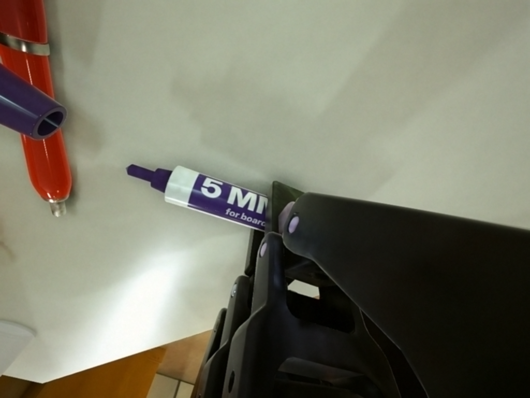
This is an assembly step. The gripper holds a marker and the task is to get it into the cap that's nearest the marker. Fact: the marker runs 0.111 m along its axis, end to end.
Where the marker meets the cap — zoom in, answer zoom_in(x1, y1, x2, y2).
zoom_in(0, 30, 270, 300)
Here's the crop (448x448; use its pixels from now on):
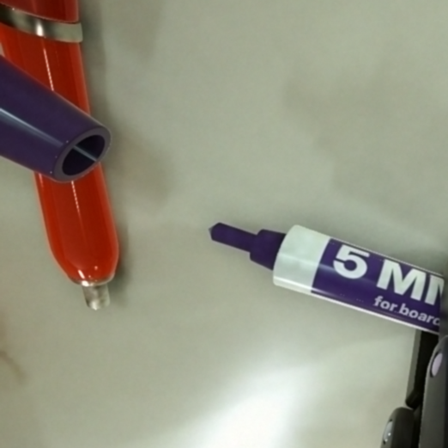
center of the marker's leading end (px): (208, 228)
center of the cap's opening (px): (84, 155)
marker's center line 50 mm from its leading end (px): (395, 290)
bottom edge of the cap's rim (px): (66, 174)
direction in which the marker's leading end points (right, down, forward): [-0.92, -0.32, -0.24]
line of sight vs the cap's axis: 70 degrees
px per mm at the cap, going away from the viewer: 2.4
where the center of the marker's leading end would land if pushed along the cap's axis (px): (74, 153)

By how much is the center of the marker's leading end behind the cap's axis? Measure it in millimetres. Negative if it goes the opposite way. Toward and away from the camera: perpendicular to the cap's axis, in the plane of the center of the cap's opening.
-3.6

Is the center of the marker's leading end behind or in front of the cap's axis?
in front

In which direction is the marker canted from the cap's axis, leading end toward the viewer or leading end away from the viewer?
away

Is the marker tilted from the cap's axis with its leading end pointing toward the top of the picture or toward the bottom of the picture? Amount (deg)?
down, 13 degrees

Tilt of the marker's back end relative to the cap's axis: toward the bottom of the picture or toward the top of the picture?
up
